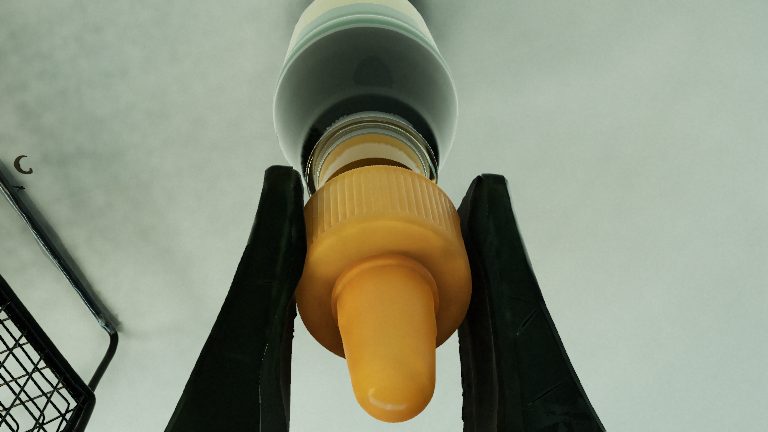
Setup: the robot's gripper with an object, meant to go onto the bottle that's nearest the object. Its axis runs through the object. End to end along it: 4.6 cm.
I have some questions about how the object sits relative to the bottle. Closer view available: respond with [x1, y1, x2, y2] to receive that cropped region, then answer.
[260, 12, 680, 432]
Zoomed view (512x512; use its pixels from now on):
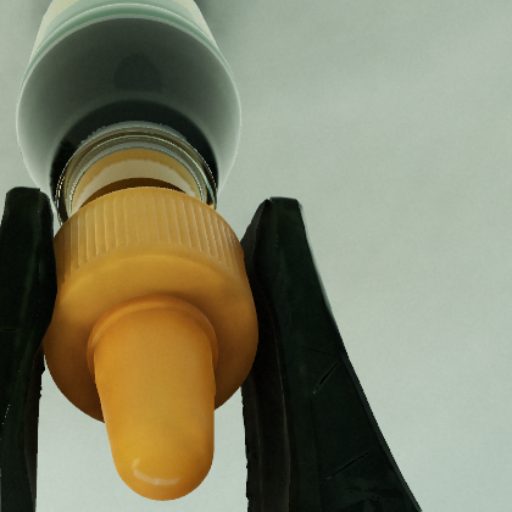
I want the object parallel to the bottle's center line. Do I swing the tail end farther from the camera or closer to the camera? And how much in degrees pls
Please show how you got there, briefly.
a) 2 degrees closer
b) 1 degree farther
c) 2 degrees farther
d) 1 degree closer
If it were straight, the object would be seen about 28° from end-on
It's seen about 30° from end-on
Its tail end leans 30 - 28 = 2° farther from the camera, so its leading end points closer to the camera
So: a
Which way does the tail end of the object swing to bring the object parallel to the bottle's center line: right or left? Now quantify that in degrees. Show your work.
Leading end at (144, 278)
30 mm back along its center line: (158, 394)
If it were straight, that would be at (154, 387)
The difference has a component of 3.8 px right
At about 7.88 px/mm, that's 3.8 / 7.88 = 0.5 mm
Its tail end leans asin(0.5 / 30) = 1° that way, so its leading end points left
So: 1 degree left
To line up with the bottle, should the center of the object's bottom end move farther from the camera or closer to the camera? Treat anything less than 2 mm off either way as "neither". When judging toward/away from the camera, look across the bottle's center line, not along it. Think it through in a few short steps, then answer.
Leading end at (144, 278), bottle at (139, 243)
Gap along the axis ≈ 21.4 mm
Pushed straight on, it lands at (139, 222)
Its miss has a component of 20.8 px closer to the camera
Scale that way ≈ 5.1 px/mm
Offset = 20.8 / 5.1 = 4.1 mm
So: Farther
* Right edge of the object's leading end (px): (245, 269)
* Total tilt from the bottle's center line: 2 degrees
